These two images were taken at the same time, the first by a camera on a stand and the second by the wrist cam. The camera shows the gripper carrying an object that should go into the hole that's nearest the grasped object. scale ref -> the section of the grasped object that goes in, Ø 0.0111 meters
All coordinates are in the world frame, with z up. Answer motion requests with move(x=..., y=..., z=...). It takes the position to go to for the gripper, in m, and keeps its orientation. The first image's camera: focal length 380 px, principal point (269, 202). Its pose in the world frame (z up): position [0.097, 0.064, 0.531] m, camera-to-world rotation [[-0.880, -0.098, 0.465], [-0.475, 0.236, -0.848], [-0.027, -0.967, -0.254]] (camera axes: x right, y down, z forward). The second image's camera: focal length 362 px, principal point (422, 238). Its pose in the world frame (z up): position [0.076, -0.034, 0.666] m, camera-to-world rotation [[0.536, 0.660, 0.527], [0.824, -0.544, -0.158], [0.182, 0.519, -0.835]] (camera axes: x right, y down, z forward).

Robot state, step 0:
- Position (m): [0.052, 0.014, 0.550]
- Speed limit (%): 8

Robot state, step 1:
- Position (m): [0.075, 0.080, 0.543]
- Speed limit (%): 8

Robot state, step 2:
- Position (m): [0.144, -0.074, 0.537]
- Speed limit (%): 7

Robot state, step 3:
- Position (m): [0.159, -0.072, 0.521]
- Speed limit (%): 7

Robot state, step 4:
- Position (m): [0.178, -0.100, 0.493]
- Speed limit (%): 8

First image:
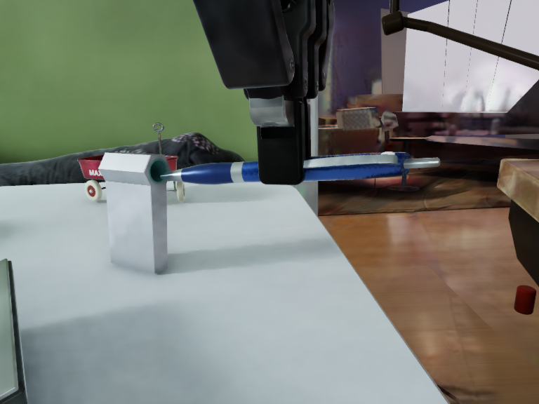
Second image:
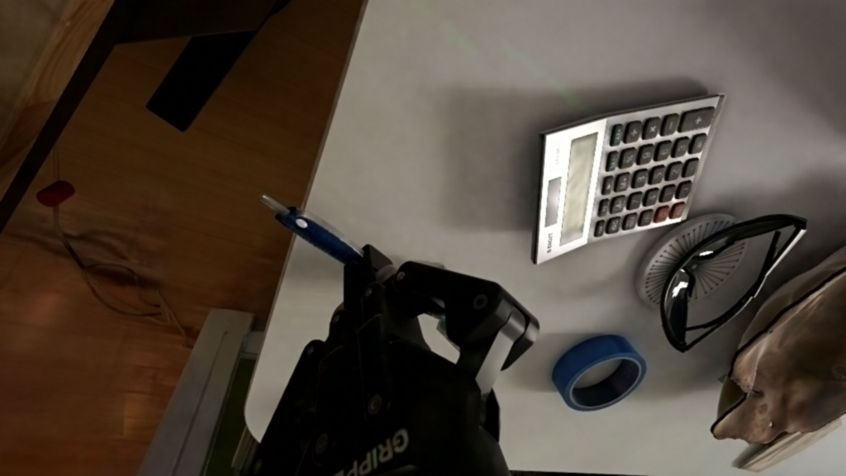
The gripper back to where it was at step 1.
move(x=0.075, y=0.080, z=0.543)
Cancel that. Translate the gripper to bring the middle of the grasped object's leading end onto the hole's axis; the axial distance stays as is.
move(x=0.178, y=-0.098, z=0.496)
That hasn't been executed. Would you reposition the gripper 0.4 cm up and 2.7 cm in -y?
move(x=0.178, y=-0.127, z=0.497)
